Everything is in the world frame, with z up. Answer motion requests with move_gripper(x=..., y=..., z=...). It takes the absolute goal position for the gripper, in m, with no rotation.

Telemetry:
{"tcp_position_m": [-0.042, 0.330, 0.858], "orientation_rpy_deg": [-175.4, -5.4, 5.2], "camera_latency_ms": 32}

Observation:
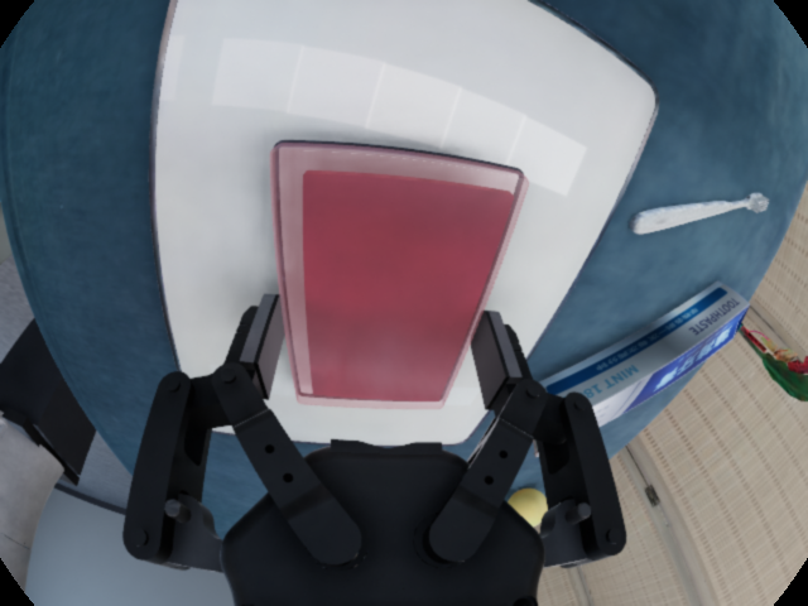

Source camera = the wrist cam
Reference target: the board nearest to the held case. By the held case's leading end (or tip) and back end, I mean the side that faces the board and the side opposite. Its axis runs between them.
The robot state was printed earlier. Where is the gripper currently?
[-0.042, 0.330, 0.858]
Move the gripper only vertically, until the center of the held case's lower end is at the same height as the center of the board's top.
move_gripper(x=-0.042, y=0.330, z=0.841)
